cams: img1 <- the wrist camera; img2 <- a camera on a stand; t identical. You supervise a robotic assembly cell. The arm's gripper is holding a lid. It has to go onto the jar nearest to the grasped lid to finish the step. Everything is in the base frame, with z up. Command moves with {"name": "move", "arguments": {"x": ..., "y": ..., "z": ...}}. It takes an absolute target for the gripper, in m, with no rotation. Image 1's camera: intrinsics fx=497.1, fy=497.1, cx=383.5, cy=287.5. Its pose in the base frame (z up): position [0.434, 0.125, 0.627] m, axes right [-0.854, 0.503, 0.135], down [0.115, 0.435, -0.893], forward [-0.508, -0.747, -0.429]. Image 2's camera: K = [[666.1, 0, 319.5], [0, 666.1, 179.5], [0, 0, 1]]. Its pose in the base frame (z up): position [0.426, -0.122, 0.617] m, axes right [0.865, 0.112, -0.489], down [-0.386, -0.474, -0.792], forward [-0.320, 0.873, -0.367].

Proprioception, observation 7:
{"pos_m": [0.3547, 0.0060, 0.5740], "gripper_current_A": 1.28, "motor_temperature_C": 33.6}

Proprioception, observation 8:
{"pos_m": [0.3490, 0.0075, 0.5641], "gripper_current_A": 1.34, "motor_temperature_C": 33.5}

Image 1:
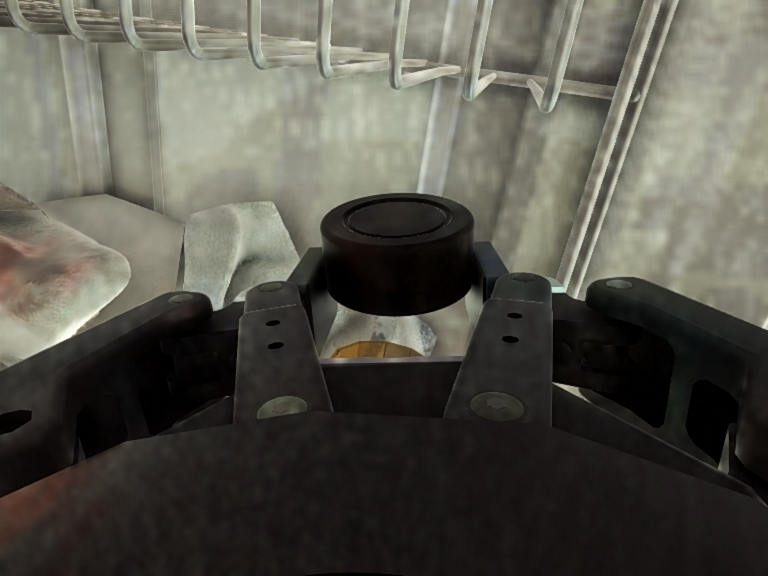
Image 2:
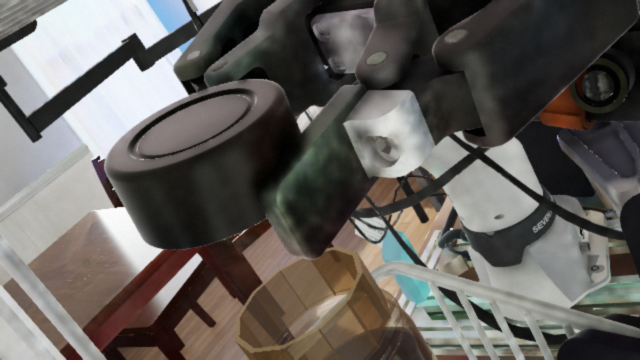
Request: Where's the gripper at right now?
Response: [0.3490, 0.0075, 0.5641]
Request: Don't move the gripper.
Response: {"name": "move", "arguments": {"x": 0.3490, "y": 0.0075, "z": 0.5641}}
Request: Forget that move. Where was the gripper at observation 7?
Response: [0.3547, 0.0060, 0.5740]
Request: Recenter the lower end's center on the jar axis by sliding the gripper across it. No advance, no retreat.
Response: {"name": "move", "arguments": {"x": 0.3490, "y": 0.0075, "z": 0.5641}}
